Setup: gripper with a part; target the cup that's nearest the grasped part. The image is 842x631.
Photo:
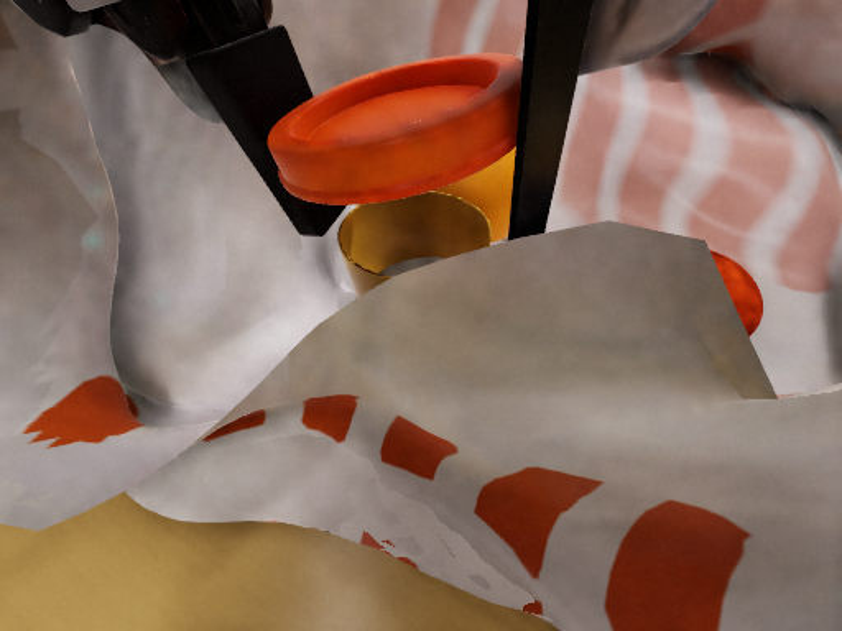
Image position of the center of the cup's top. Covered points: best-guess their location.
(414, 226)
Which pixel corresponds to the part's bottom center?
(399, 138)
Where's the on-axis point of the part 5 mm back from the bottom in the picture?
(392, 110)
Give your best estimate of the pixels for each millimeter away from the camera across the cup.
1.9
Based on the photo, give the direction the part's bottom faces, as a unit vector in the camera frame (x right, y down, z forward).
[0.21, 0.60, 0.77]
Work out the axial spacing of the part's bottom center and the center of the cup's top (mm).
24.2 mm
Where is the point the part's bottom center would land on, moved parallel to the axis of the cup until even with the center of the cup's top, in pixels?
(407, 235)
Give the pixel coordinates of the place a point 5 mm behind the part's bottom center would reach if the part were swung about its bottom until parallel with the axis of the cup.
(397, 110)
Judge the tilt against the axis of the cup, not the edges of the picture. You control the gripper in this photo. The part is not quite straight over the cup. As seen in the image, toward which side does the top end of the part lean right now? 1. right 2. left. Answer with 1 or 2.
2
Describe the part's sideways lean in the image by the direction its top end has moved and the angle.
Left, 10°
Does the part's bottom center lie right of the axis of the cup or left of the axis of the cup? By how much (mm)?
Left, 2.1 mm
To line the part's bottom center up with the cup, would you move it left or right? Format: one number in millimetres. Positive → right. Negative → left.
+2.1
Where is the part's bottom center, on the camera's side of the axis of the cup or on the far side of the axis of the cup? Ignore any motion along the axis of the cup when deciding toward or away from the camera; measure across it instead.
Camera's side
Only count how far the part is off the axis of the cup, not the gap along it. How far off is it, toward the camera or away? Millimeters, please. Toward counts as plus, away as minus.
+4.2 mm
